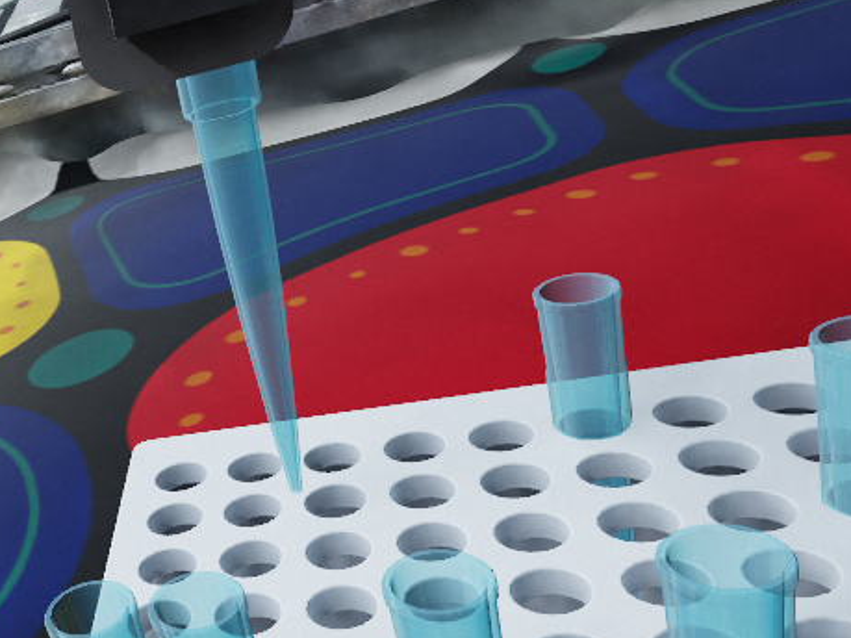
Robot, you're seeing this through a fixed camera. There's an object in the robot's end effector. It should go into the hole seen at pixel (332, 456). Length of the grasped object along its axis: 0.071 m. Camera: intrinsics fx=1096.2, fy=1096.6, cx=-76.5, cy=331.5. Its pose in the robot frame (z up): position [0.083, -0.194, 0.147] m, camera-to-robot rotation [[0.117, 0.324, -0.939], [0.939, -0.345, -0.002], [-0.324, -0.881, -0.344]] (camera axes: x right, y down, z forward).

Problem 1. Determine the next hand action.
Tilt the object's tail end 2 degrees left, pivoting on its bottom. Move the object 5.5 mm right and 9.6 mm to the far side. Then guide it straight in.

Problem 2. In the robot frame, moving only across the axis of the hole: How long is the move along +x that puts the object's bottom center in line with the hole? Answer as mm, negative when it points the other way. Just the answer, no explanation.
-7.3

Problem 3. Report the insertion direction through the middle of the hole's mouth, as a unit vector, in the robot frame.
[0.00, 0.00, -1.00]

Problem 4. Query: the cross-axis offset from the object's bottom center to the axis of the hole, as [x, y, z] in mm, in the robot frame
[-7.3, 8.3, 0.0]

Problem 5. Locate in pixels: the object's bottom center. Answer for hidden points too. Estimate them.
(296, 490)

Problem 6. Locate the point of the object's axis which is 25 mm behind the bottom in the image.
(263, 320)

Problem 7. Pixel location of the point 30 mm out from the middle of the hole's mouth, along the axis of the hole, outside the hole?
(287, 260)

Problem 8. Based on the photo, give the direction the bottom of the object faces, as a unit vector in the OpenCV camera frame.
[0.28, 0.89, 0.35]

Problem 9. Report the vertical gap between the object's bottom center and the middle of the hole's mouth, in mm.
1.8 mm

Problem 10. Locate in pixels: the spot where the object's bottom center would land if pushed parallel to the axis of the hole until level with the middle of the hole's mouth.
(299, 502)

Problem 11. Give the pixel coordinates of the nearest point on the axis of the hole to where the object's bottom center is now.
(330, 445)

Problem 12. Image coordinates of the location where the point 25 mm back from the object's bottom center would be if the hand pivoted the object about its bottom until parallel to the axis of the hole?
(254, 322)
